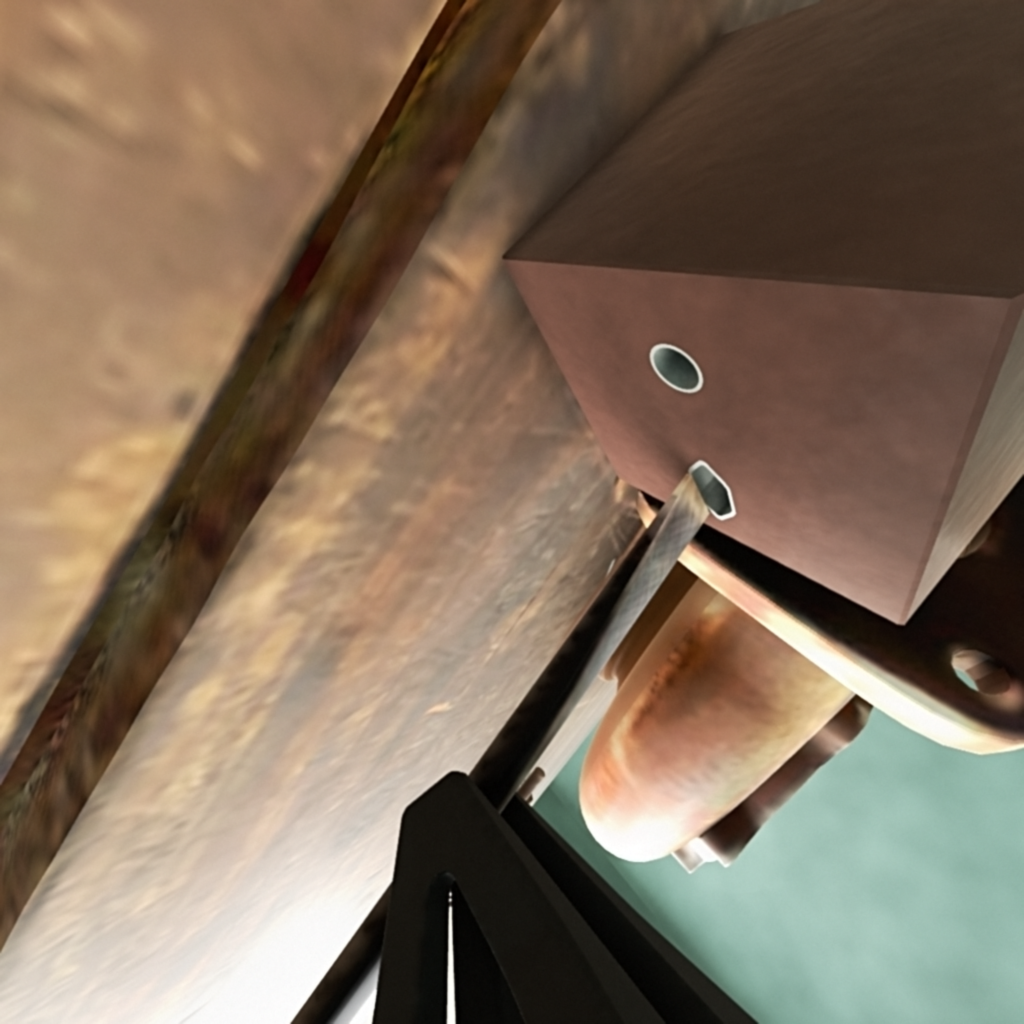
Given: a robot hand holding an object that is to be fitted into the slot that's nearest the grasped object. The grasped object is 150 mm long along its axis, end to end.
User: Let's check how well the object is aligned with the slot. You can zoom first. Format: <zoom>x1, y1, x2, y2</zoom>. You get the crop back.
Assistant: <zoom>440, 400, 760, 720</zoom>
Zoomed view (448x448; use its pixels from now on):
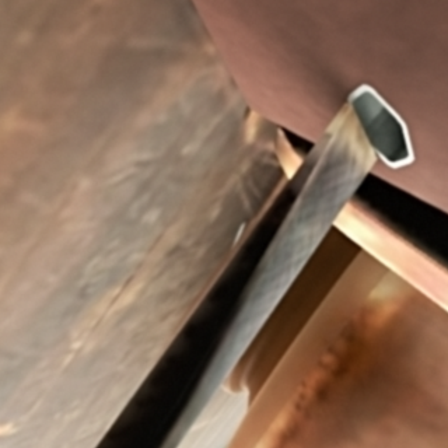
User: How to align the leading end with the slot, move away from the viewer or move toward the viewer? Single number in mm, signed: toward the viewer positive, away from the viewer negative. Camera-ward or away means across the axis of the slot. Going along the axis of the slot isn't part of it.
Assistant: 3
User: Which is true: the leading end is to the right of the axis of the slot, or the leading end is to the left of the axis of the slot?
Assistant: left
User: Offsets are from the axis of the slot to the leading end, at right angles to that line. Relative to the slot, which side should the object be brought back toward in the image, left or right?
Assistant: Right
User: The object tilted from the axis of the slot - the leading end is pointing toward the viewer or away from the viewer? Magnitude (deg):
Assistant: 2° toward
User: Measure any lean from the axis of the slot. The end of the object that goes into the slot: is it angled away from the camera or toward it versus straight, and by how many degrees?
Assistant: Toward the camera, 2°
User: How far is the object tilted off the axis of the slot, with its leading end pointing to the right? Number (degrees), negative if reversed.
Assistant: -5
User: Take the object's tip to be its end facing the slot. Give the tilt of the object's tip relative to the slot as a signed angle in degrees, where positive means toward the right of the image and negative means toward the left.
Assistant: -5°
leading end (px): (362, 132)
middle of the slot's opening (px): (380, 129)
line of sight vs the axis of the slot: 67°
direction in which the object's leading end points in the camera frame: [0.60, -0.79, 0.09]
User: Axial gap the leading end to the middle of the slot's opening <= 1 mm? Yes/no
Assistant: yes
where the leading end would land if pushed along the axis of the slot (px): (366, 127)
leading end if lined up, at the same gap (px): (376, 133)
